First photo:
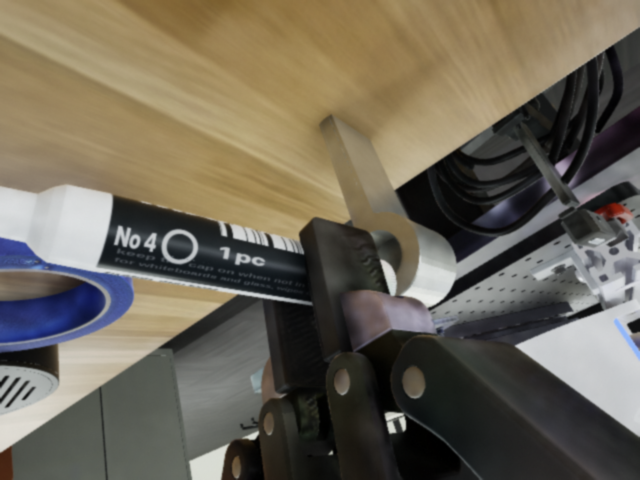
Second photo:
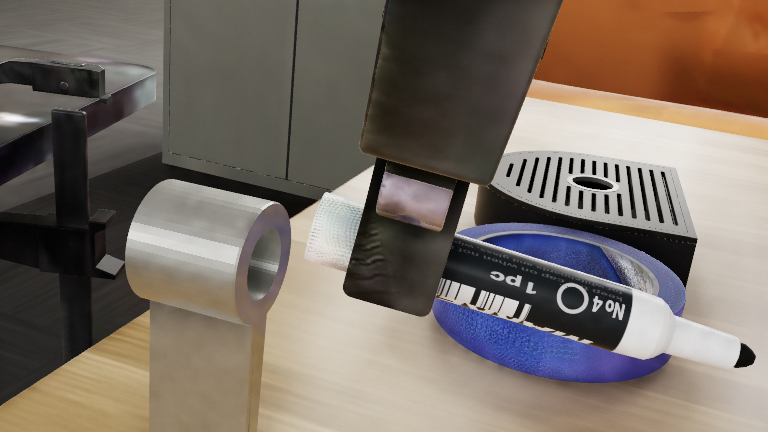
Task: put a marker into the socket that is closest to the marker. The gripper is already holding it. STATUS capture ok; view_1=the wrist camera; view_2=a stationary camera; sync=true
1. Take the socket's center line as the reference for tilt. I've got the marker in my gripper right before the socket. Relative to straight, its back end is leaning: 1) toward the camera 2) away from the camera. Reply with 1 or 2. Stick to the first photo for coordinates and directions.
2
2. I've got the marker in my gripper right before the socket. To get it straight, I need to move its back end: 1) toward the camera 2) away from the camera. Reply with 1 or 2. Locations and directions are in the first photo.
1
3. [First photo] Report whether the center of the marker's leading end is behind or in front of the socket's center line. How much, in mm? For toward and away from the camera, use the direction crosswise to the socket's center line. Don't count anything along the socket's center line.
in front, 11.5 mm
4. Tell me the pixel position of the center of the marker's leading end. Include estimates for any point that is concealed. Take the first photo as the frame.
(376, 287)
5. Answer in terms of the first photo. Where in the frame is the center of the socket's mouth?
(377, 256)
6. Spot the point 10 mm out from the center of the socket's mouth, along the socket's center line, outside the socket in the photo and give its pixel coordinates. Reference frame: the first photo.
(362, 252)
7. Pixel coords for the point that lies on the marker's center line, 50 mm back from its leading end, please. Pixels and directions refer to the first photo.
(233, 258)
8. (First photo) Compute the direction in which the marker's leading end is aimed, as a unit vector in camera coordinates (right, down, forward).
[0.80, 0.21, 0.56]
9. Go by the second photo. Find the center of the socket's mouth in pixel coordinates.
(264, 264)
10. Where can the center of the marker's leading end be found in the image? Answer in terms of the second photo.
(315, 225)
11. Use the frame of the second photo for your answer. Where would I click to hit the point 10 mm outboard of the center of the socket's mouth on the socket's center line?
(298, 272)
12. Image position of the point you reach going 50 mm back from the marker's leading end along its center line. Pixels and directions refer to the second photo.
(502, 283)
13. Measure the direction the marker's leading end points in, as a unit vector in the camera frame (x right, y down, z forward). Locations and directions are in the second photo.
[-0.96, -0.29, 0.02]
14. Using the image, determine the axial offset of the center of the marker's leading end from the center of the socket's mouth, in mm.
14.6 mm
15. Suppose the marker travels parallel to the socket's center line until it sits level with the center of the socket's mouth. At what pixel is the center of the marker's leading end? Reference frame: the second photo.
(263, 213)
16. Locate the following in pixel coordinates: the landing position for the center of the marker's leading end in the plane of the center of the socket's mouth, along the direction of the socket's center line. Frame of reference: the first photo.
(398, 291)
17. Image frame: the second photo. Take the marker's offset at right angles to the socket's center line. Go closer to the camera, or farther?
Farther.
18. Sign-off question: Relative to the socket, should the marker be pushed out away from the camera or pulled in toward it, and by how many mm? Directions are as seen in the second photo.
Out away from the camera, 8.5 mm
